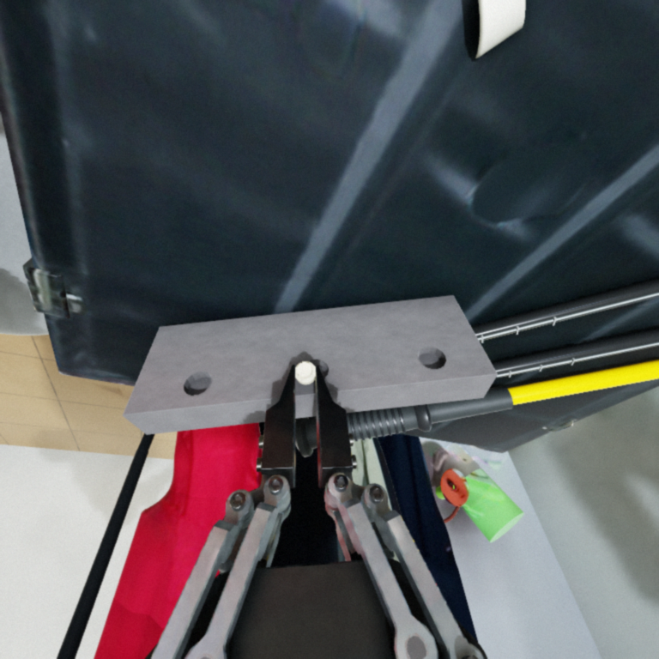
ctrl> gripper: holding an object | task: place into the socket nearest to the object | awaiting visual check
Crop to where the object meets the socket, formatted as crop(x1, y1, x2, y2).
crop(230, 340, 330, 440)
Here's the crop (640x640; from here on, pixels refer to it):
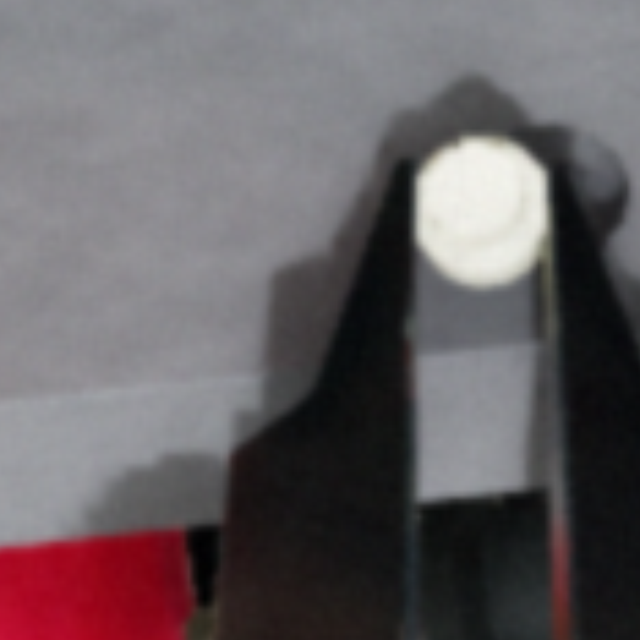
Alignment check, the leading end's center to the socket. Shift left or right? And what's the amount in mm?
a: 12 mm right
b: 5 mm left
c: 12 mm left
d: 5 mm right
d
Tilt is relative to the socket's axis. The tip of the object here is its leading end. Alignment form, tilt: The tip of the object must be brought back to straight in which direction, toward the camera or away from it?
The tip must be brought back 19° toward the camera.
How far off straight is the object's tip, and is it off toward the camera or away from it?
19°, away from the camera
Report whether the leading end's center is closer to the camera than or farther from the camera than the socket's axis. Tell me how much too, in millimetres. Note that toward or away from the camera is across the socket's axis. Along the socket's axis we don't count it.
closer, 5 mm
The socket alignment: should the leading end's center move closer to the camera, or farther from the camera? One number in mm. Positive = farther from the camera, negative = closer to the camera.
+5
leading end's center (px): x=487, y=221
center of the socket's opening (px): x=542, y=194
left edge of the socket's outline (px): x=455, y=213
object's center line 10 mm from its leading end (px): x=473, y=189
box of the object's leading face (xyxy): [419, 155, 555, 288]
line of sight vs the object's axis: 16°
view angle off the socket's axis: 35°
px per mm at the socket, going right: 11.0
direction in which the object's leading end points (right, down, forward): [0.04, 0.40, 0.92]
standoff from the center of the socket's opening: 4 mm
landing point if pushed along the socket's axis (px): x=493, y=247
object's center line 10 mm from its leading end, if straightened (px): x=472, y=153
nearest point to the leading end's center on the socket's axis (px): x=537, y=167
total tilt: 19°
